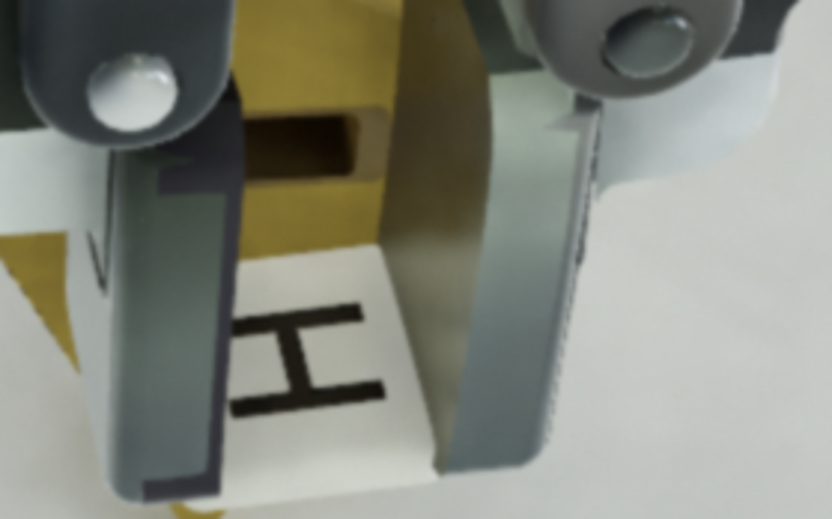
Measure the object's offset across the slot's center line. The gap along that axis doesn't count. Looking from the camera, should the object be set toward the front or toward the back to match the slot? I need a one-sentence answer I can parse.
It should be set toward the back.
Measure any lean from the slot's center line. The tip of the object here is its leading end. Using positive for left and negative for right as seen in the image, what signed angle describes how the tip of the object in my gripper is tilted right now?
4.1°
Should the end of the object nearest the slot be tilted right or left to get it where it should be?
right
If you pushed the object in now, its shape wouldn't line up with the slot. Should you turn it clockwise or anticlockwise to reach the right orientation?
Turn it clockwise.
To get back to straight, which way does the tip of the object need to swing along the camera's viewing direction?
Away from the camera
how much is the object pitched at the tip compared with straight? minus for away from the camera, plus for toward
+3.9°
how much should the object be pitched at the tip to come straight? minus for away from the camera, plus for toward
-3.9°
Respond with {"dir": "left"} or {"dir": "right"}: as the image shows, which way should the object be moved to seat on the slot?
{"dir": "left"}
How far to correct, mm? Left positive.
1.6 mm
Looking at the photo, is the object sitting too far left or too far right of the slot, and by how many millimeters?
Too far right, 1.6 mm
